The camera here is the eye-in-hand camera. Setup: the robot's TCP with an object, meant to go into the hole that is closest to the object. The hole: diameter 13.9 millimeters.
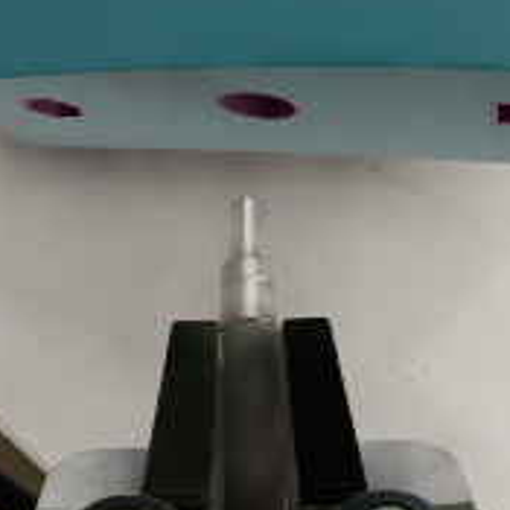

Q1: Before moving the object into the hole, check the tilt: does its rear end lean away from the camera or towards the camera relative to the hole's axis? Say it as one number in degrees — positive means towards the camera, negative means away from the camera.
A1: +18
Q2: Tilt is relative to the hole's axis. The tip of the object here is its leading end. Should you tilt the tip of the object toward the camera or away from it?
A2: toward
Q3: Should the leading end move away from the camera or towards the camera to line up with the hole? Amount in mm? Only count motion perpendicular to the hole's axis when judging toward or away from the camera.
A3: Towards, 0.1 mm
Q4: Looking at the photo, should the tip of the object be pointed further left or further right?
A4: It should be pointed further right.
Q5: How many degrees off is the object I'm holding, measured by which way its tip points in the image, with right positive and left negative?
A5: -8°
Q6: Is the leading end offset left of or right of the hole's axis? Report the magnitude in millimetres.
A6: 0.0 mm
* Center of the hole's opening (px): (258,106)
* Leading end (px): (245,204)
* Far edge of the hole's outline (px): (256,117)
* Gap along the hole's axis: 17.9 mm
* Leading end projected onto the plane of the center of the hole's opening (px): (258,106)
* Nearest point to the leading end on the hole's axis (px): (245,204)
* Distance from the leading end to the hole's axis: 0.1 mm
